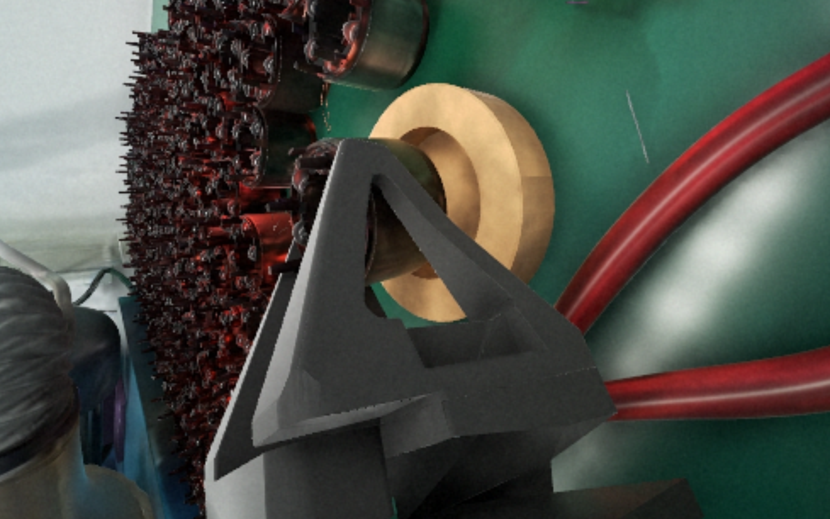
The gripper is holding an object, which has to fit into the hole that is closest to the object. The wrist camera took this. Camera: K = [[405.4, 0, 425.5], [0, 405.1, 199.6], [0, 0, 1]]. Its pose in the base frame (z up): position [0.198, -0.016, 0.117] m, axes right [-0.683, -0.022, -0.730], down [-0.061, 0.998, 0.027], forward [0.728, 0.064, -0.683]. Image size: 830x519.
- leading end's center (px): [402, 205]
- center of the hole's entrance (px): [421, 203]
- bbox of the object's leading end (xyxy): [366, 142, 447, 267]
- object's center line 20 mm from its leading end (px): [356, 211]
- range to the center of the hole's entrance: 14.6 cm
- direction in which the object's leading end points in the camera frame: [0.73, -0.10, 0.68]
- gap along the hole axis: 2.8 mm
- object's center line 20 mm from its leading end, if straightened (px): [356, 207]
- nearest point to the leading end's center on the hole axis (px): [415, 203]
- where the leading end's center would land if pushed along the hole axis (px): [408, 205]
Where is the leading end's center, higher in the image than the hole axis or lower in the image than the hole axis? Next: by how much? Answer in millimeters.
lower, 0.5 mm
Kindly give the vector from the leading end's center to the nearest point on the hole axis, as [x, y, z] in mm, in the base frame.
[-7.4, -1.3, 0.0]
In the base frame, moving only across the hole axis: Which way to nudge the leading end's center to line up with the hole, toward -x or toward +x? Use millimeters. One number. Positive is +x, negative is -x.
-7.4
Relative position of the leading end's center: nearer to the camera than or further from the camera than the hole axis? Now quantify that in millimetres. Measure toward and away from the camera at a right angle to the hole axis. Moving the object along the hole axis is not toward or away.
further, 7.5 mm
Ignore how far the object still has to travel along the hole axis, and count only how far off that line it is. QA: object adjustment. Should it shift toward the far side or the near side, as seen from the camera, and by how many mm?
Near side, 7.5 mm
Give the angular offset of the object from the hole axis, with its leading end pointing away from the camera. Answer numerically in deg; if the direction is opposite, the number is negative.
-0.5
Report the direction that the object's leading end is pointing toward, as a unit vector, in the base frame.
[0.00, -0.07, -1.00]
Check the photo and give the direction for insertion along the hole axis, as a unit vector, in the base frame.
[0.00, 0.00, -1.00]
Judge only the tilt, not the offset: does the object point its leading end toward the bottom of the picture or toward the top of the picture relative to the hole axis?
up
